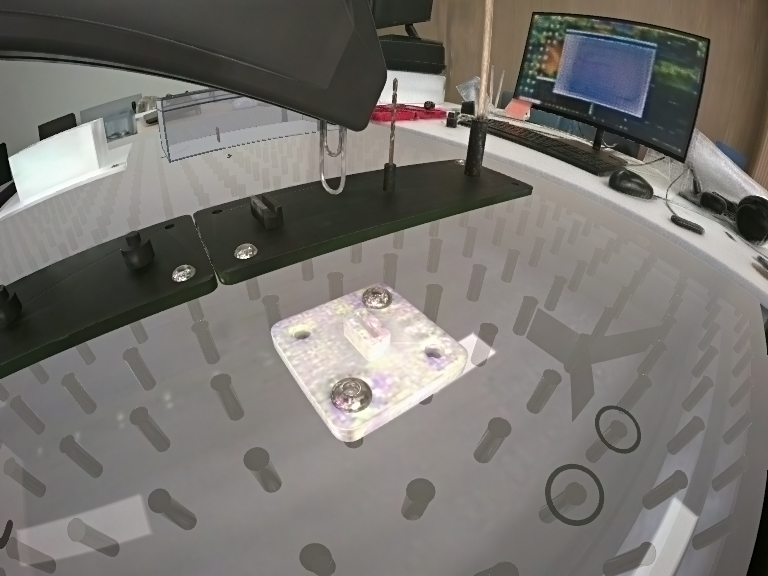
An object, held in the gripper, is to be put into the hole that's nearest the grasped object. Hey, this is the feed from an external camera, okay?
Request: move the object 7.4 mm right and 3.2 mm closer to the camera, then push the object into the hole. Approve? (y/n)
No. Twist the object 9° clockwise, as seen from its rear end. Then make that move, and slide it straight in.
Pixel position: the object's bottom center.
x=331, y=194
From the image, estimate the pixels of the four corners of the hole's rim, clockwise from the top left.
x=351, y=314, x=359, y=311, x=382, y=333, x=374, y=337
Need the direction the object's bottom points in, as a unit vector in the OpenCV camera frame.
[-0.07, 0.81, 0.58]
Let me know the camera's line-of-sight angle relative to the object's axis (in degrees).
70°
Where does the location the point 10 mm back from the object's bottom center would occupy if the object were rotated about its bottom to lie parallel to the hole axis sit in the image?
x=331, y=145
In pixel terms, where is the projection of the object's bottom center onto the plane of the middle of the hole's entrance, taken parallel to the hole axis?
x=336, y=316
